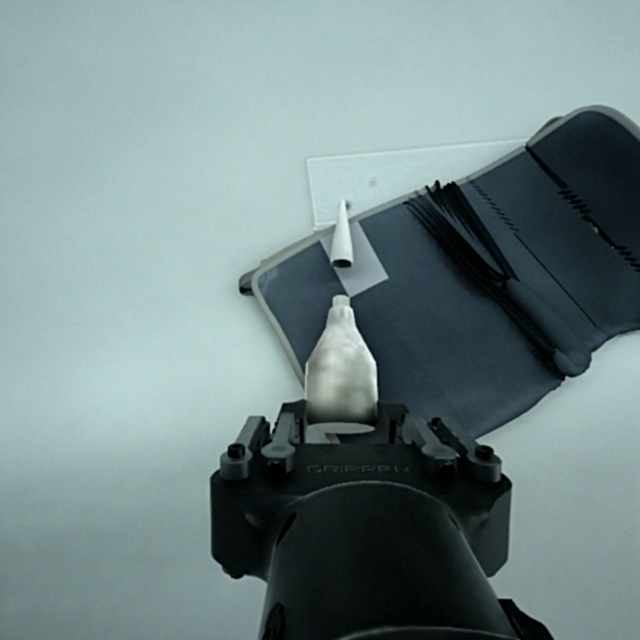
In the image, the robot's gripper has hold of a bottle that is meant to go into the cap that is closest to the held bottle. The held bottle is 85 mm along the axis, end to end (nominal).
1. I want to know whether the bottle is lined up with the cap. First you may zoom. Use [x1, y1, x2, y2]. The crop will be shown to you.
[250, 240, 390, 380]
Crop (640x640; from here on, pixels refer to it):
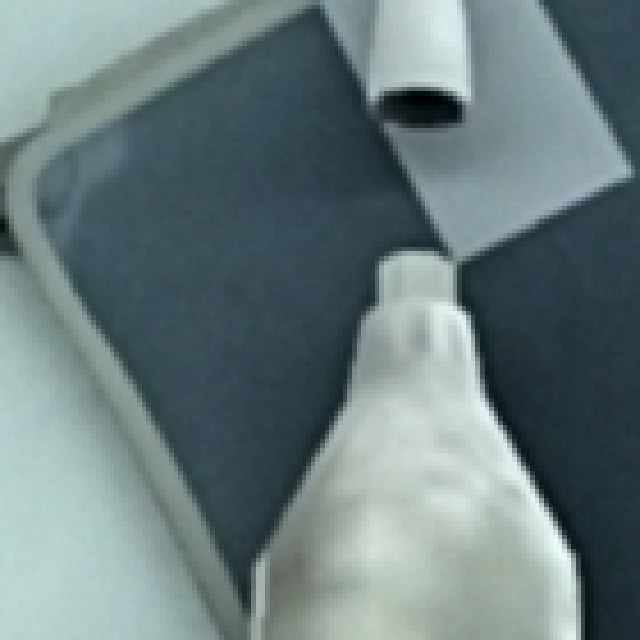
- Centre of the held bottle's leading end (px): (416, 270)
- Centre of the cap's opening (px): (419, 109)
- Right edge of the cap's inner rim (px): (463, 109)
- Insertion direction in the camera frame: [0.03, -0.96, 0.29]
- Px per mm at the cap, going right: 6.6
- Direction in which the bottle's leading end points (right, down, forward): [0.03, -0.90, 0.43]
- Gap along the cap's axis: 2.6 cm
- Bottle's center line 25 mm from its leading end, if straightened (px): (414, 433)
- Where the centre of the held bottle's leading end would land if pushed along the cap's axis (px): (418, 109)
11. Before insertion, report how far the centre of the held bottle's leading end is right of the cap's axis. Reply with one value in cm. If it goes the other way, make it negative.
0.0
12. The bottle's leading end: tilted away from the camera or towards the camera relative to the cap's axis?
Away
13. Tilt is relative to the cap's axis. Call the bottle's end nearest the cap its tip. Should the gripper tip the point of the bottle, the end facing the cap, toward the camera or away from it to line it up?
Toward the camera
